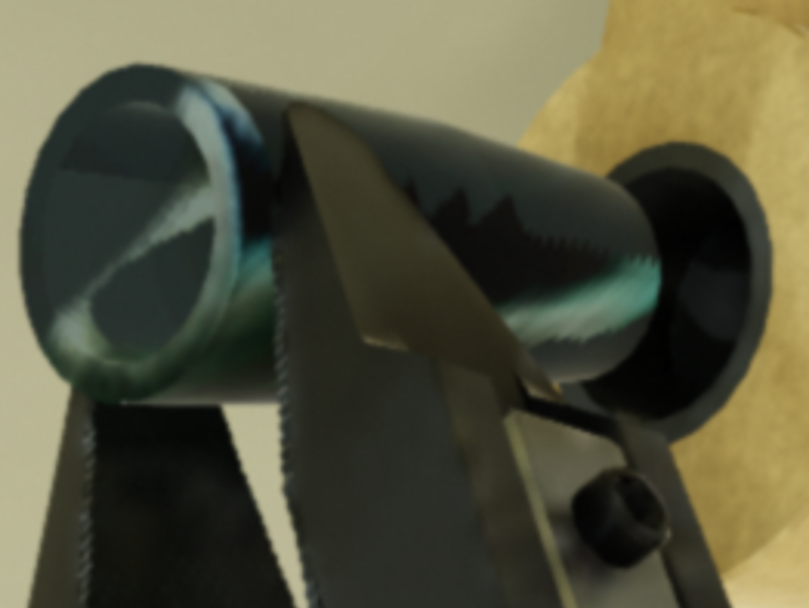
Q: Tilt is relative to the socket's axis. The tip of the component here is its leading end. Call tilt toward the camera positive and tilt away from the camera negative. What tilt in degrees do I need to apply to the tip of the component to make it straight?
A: +11.4°
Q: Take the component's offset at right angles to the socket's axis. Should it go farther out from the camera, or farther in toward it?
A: Farther in toward the camera, 2.4 mm.
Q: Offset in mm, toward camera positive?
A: -2.4 mm
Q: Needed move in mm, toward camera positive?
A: 2.4 mm
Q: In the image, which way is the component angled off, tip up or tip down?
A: Tip up
